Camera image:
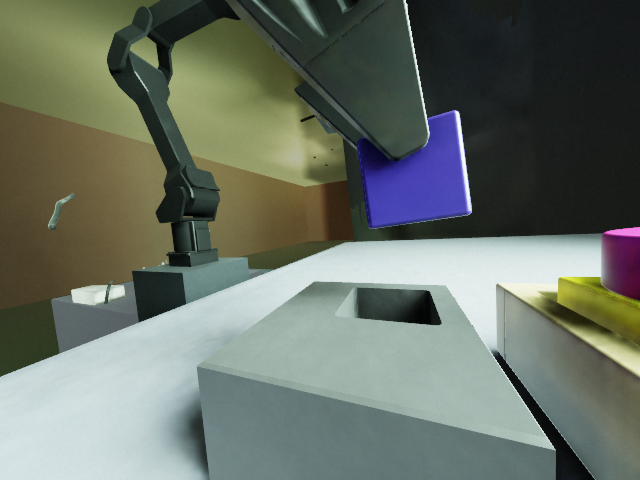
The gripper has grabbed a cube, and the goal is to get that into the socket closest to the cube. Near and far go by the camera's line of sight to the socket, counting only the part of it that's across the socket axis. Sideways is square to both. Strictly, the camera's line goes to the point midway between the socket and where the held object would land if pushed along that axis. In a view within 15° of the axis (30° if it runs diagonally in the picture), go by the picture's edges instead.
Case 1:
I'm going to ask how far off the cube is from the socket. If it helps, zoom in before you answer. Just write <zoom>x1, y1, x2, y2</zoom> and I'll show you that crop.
<zoom>240, 40, 590, 390</zoom>
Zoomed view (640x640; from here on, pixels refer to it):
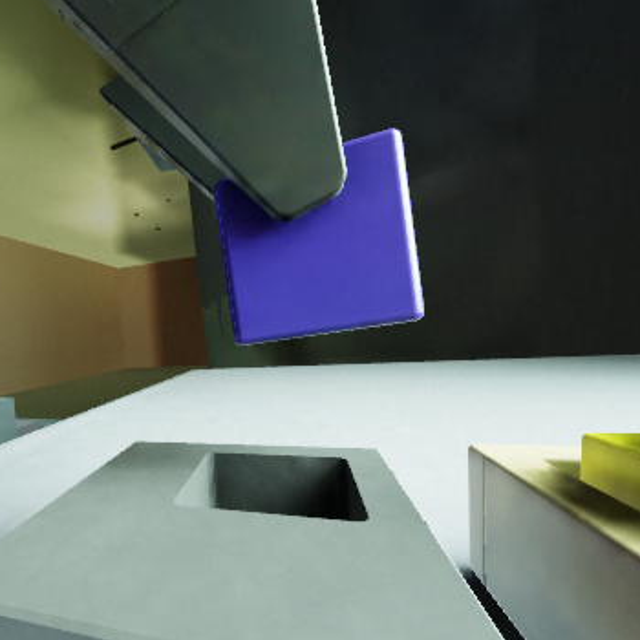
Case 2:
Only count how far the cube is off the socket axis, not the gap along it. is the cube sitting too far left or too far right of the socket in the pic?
too far right
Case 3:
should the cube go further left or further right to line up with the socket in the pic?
further left
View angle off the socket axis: 70°
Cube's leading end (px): (318, 334)
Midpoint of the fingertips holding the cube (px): (302, 236)
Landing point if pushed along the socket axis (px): (323, 465)
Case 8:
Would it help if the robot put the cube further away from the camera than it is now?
No
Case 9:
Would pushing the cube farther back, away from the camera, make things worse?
Yes
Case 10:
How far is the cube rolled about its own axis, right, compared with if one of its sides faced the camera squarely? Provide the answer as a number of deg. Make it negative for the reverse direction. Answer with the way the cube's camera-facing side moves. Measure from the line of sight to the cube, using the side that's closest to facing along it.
2
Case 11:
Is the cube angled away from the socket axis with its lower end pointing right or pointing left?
Right
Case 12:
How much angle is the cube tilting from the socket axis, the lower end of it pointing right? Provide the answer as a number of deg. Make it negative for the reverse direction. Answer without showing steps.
5
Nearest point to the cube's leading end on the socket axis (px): (261, 338)
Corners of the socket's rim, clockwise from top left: (207, 452), (346, 457), (371, 523), (170, 504)
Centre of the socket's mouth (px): (268, 478)
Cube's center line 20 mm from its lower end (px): (305, 233)
